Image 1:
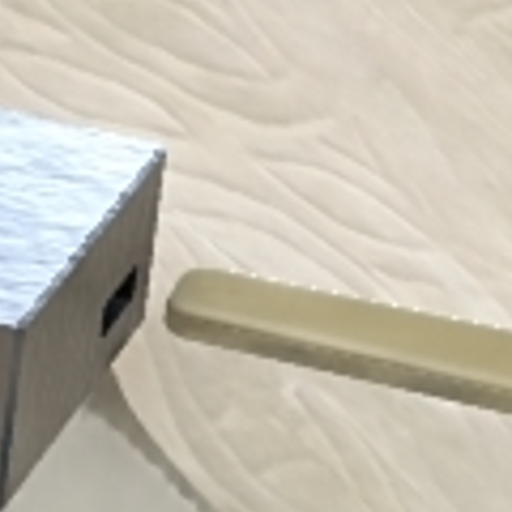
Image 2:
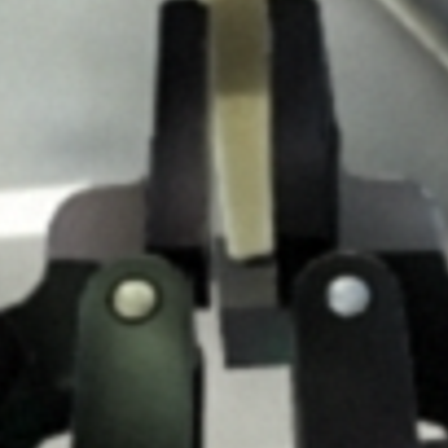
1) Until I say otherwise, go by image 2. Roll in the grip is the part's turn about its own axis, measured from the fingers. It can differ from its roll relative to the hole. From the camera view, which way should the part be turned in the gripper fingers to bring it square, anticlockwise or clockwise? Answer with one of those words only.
clockwise
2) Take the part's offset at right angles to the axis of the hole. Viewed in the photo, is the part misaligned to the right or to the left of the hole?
Left
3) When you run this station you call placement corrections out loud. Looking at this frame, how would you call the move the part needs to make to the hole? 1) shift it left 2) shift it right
2
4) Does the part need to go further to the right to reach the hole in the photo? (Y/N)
Y
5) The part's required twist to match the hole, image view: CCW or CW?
CW
